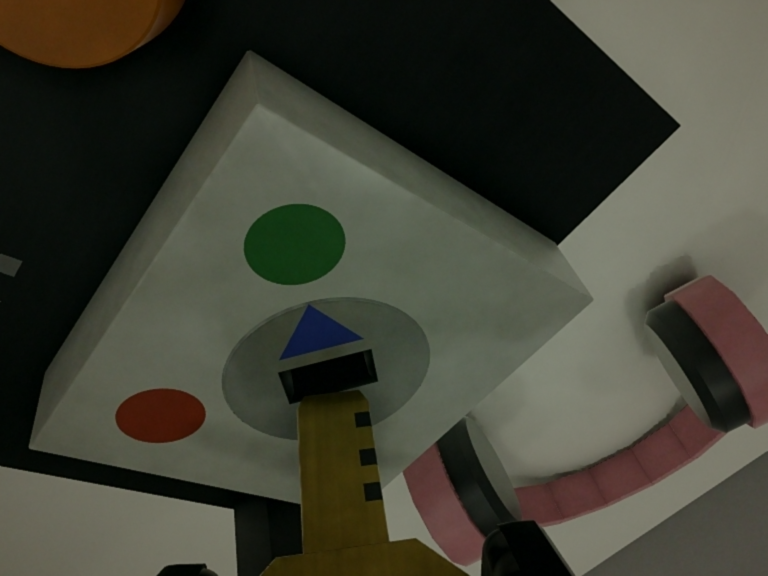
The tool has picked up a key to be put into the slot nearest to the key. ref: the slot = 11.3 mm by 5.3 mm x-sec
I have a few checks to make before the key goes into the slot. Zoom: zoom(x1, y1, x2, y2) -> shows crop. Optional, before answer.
zoom(230, 226, 580, 576)
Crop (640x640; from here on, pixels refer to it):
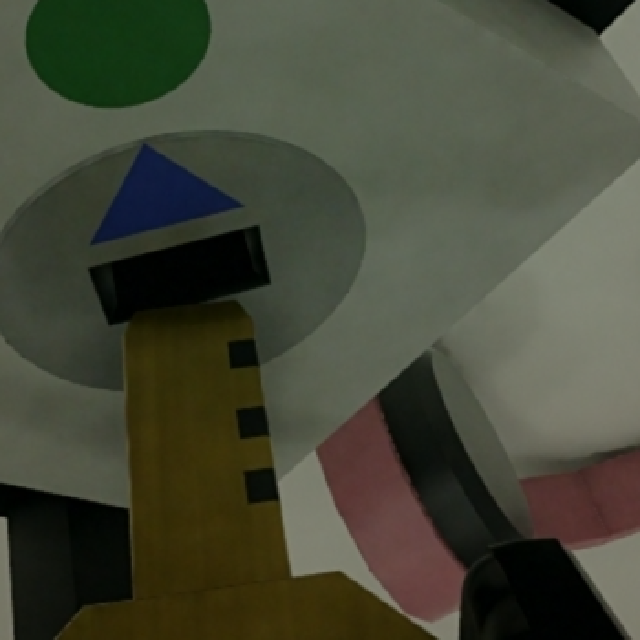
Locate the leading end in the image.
(186, 311)
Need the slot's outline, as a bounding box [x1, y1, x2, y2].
[97, 231, 262, 319]
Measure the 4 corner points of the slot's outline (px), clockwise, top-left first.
(97, 271), (251, 231), (262, 281), (115, 319)
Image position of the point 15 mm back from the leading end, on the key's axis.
(202, 479)
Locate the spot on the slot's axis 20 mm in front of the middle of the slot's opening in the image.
(230, 504)
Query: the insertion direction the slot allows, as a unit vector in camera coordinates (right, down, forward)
[-0.22, -0.65, 0.73]
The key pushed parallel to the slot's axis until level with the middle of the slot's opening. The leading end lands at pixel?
(183, 297)
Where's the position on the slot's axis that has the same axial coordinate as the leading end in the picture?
(185, 290)
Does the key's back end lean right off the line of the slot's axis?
No
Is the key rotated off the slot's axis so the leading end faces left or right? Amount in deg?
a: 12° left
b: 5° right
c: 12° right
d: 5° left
b
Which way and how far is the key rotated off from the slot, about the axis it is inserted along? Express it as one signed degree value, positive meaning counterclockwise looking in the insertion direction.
-6°
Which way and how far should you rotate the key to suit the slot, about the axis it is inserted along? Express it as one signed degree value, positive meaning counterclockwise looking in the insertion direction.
+6°
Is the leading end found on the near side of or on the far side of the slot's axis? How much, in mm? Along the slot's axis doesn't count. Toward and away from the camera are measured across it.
3 mm to the far side
